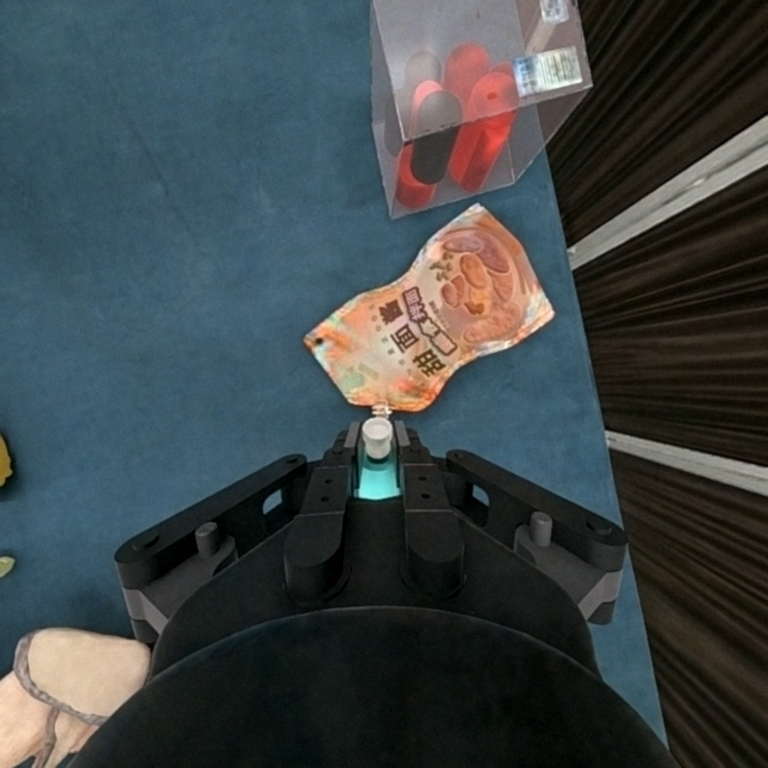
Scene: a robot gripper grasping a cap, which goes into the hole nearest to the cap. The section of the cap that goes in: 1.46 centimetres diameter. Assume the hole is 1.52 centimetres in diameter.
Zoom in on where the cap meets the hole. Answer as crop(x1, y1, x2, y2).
crop(320, 390, 420, 490)
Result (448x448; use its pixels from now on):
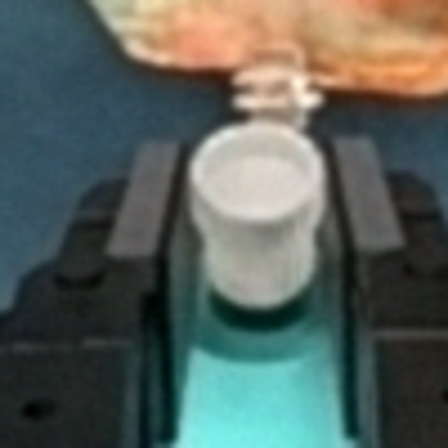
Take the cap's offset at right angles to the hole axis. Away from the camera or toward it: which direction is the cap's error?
Toward the camera.
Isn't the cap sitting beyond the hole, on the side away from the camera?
No
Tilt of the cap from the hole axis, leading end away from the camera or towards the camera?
away
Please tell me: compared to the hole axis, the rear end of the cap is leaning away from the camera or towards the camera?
towards
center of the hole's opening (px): [261, 296]
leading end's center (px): [260, 263]
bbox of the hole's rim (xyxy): [207, 261, 314, 333]
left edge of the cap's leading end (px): [206, 265]
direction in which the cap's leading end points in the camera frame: [0.01, 0.78, 0.62]
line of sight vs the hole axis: 49°
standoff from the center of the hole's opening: 8 mm
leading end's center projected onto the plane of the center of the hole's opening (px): [261, 311]
